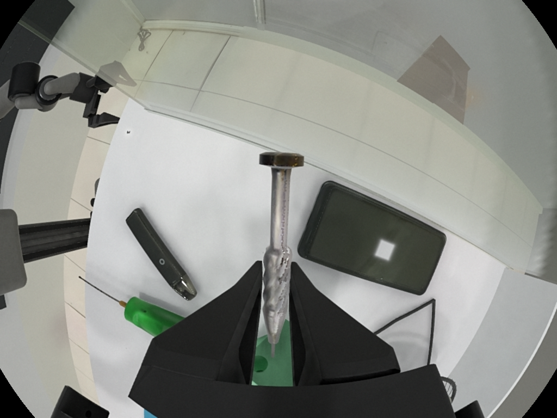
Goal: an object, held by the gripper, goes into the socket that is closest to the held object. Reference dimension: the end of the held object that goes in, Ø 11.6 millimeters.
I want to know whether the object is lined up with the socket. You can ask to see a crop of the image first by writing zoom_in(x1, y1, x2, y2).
zoom_in(220, 318, 320, 418)
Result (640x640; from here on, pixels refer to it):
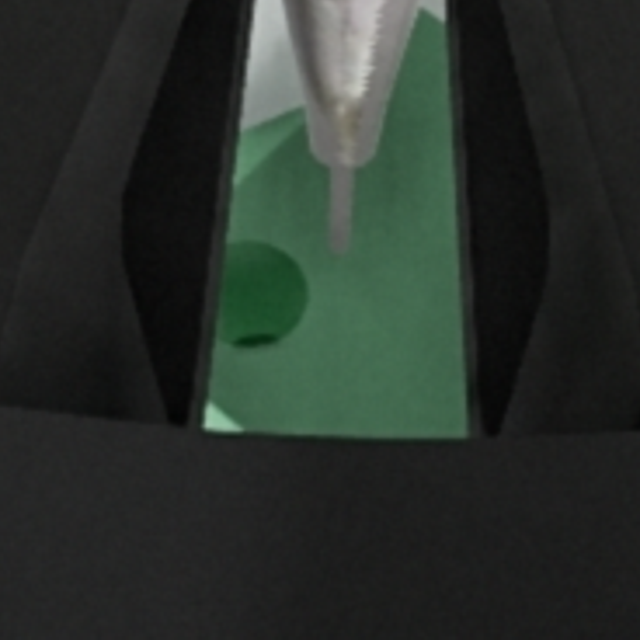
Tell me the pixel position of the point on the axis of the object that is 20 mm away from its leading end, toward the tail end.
(343, 132)
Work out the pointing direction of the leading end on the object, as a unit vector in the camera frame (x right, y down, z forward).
[-0.04, 0.96, 0.28]
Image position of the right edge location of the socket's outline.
(308, 290)
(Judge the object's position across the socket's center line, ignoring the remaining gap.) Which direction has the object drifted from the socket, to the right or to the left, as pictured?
It has drifted to the right.
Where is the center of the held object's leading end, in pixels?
(339, 246)
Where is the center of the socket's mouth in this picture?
(247, 293)
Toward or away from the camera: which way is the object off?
Away from the camera
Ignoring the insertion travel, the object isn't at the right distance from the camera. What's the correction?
Bring it closer to the camera.
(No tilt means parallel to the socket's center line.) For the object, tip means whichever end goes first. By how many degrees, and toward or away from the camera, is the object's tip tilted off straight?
15 degrees, toward the camera.
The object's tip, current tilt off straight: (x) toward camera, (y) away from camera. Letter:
x
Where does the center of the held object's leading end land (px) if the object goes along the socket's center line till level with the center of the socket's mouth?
(338, 250)
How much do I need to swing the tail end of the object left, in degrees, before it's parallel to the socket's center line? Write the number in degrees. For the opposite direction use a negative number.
2
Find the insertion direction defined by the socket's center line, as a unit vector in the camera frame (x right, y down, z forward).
[-0.02, 0.85, 0.52]
